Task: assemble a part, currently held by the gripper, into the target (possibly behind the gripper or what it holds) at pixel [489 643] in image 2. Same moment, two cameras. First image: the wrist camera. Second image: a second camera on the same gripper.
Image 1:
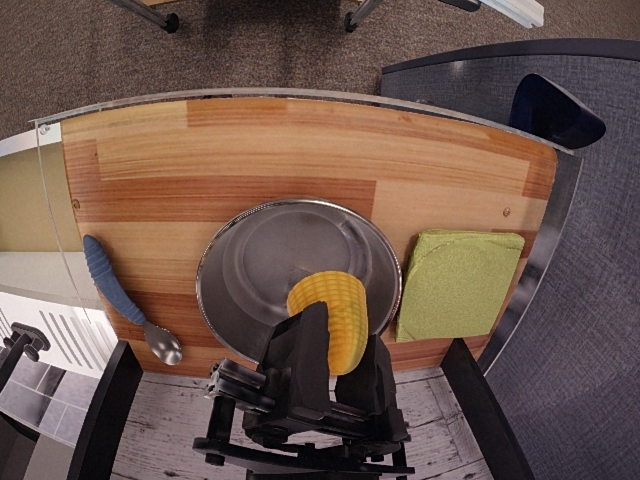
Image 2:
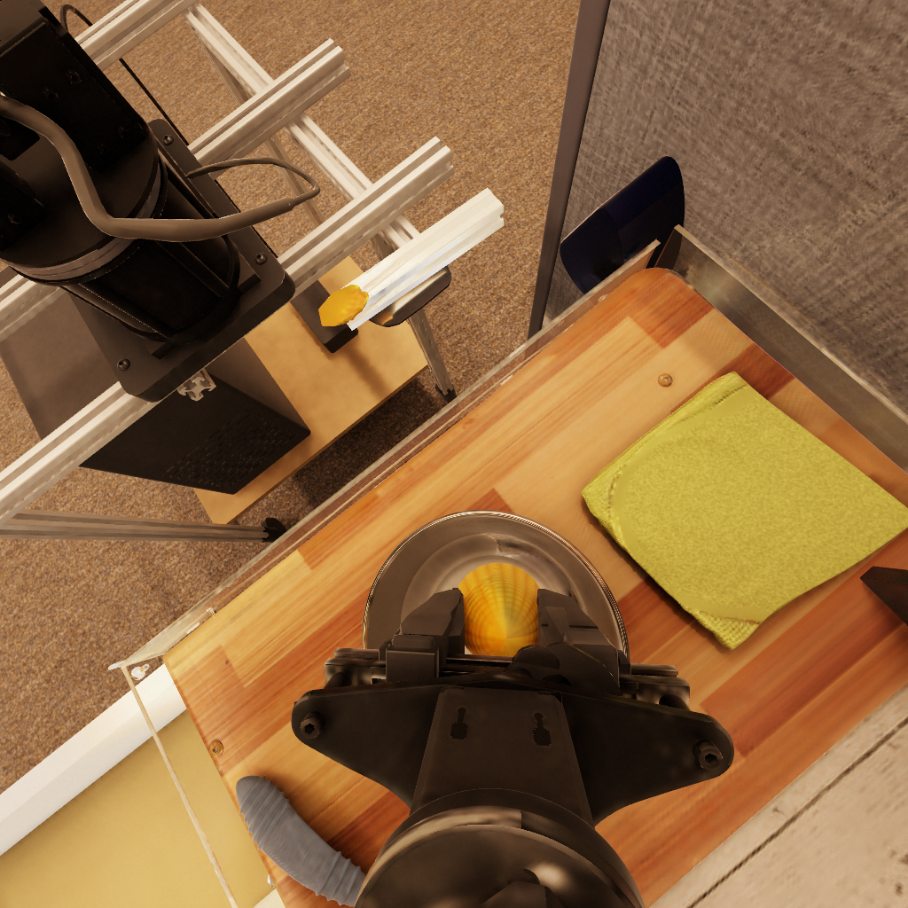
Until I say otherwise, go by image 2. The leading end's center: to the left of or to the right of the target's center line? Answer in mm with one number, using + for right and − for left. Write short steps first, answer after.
Leading end at (499, 611), target at (489, 643)
Gap along the axis ≈ 6.9 mm
Pushed straight in, it lands at (499, 609)
Its miss has a component of 11.0 px right
Scale that way ≈ 2.27 px/mm
Offset = 11.0 / 2.27 = 4.8 mm
Answer: 4.8
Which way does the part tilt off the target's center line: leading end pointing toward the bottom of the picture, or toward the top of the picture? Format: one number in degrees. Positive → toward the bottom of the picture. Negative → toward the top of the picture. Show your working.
Leading end at (499, 611)
30 mm back along its center line: (503, 629)
If it were straight, that would be at (496, 624)
The difference has a component of 5.0 px toward the bottom of the picture
At about 2.97 px/mm, that's 5.0 / 2.97 = 1.7 mm
Its rear end leans asin(1.7 / 30) = 3° that way, so its leading end points toward the top of the picture
Answer: -3
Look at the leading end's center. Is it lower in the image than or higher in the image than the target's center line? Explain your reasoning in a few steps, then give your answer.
Leading end at (499, 611), target at (489, 643)
Gap along the axis ≈ 6.9 mm
Pushed straight in, it lands at (499, 609)
Its miss has a component of 34.9 px toward the top of the picture
Scale that way ≈ 2.41 px/mm
Offset = 34.9 / 2.41 = 14.5 mm
Answer: higher
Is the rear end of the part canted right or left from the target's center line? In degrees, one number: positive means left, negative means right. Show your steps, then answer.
Leading end at (499, 611)
30 mm back along its center line: (503, 629)
If it were straight, that would be at (496, 624)
The difference has a component of 6.7 px right
At about 2.8 px/mm, that's 6.7 / 2.8 = 2.4 mm
Its rear end leans asin(2.4 / 30) = 5° that way, so its leading end points left
Answer: -5
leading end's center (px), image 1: (326, 302)
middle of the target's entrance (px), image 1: (300, 306)
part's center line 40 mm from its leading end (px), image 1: (341, 368)
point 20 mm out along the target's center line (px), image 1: (302, 332)
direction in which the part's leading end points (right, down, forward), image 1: [-0.13, -0.53, 0.84]
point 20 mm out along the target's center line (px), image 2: (486, 655)
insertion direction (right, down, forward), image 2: [0.14, 0.21, 0.97]
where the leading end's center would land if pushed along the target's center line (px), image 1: (325, 293)
